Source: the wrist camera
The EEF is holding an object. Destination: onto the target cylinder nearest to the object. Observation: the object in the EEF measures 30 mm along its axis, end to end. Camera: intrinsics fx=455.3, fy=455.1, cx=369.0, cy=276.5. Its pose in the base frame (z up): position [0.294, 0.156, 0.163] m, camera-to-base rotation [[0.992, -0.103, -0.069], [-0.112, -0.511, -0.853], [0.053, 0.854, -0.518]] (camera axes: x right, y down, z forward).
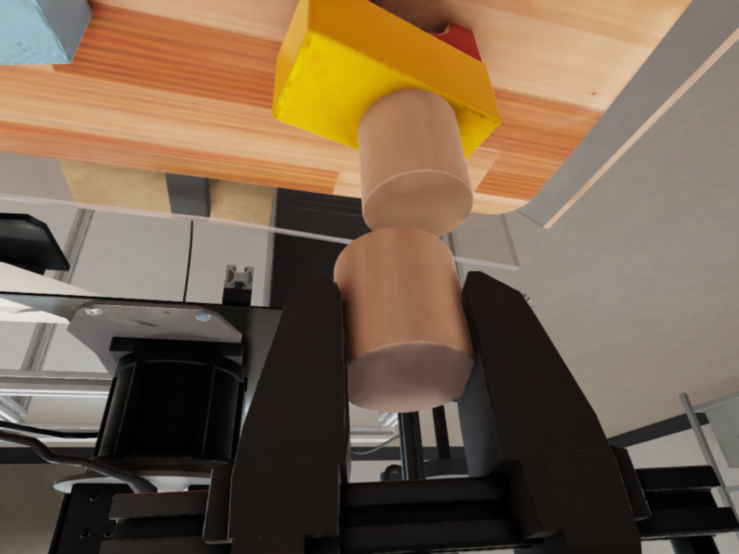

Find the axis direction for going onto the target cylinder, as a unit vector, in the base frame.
[0.00, 0.00, -1.00]
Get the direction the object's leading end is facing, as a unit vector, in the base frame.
[-0.02, -0.17, -0.99]
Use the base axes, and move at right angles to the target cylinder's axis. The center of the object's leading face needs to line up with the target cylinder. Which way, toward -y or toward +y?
+y
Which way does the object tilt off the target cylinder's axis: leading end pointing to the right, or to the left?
Left
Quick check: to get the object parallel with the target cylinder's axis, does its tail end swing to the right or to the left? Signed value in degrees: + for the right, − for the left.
-2
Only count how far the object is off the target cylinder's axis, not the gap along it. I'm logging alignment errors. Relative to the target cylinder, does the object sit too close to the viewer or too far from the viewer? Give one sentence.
It sits too far from the viewer.
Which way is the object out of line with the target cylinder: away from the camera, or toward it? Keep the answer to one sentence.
It is out of line away from the camera.
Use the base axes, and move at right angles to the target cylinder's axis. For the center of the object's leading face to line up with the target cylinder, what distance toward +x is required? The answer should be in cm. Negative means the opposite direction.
0.8
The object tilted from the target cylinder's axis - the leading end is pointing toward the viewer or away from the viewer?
Away
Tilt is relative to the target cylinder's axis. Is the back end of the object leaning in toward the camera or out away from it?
toward
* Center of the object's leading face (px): (393, 269)
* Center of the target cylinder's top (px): (417, 210)
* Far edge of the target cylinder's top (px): (420, 242)
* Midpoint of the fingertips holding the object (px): (399, 305)
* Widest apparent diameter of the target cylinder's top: 113 px
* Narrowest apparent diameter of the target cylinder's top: 71 px
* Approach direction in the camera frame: [-0.05, -0.85, 0.52]
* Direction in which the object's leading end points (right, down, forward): [-0.06, -0.75, 0.66]
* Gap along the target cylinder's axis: 1.6 cm
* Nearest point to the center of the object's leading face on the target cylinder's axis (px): (425, 262)
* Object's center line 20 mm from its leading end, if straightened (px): (401, 346)
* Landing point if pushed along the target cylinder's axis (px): (388, 218)
